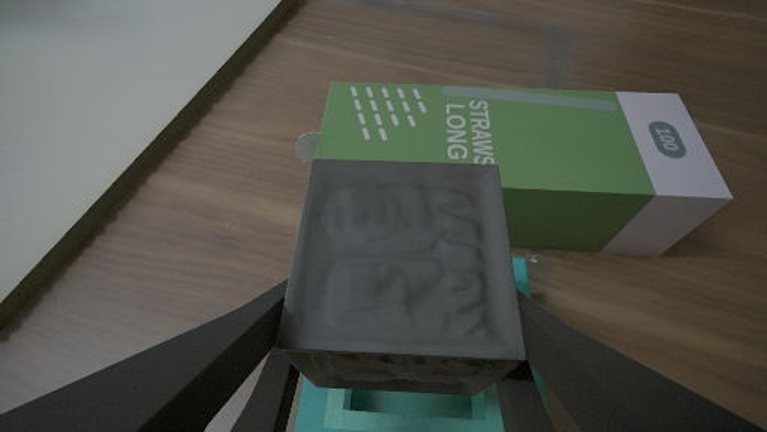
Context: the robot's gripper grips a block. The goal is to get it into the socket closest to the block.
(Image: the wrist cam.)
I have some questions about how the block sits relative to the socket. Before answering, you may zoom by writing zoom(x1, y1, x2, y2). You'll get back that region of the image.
zoom(270, 122, 580, 432)
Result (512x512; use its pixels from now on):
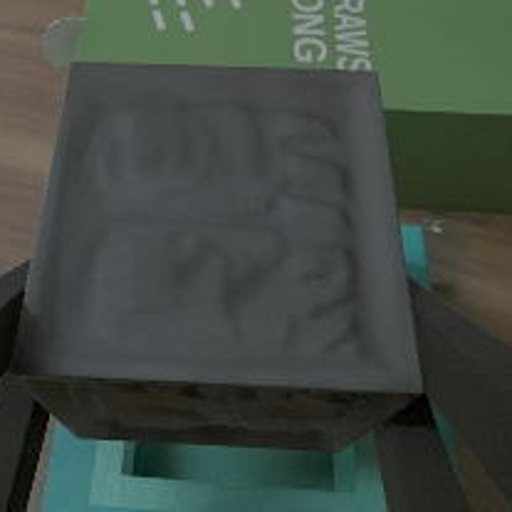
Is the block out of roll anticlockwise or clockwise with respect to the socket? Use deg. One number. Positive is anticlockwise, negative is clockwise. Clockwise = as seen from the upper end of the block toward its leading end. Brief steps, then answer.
Across its leading end, its midline runs from [91, 309] to [332, 320]
Matched to the socket, that would run from [92, 307] to [332, 322]
So it's rolled about 1° anticlockwise
Final answer: 1
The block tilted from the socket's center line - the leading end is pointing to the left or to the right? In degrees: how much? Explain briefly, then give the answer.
Leading end at [211, 314]
50 mm back along its center line: [218, 210]
If it were straight, that would be at [218, 207]
The difference has a component of 0.7 px to the right
At about 6.42 px/mm, that's 0.7 / 6.42 = 0.1 mm
Its upper end leans asin(0.1 / 50) = 0° that way
Final answer: 0°
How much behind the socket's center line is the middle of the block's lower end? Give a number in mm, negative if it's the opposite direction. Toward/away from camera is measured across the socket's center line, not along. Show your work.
Leading end at [211, 314], socket at [240, 364]
Gap along the axis ≈ 25.7 mm
Pushed straight in, it lands at [209, 348]
Its miss has a component of 10.7 px away from the viewer
Scale that way ≈ 3.95 px/mm
Offset = 10.7 / 3.95 = 2.7 mm
Final answer: 2.7
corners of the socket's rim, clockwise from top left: [145, 259], [342, 271], [357, 493], [120, 475]
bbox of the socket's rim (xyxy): [120, 259, 357, 493]
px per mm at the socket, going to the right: 4.0
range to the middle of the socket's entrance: 16.9 cm
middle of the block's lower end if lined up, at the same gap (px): [247, 333]
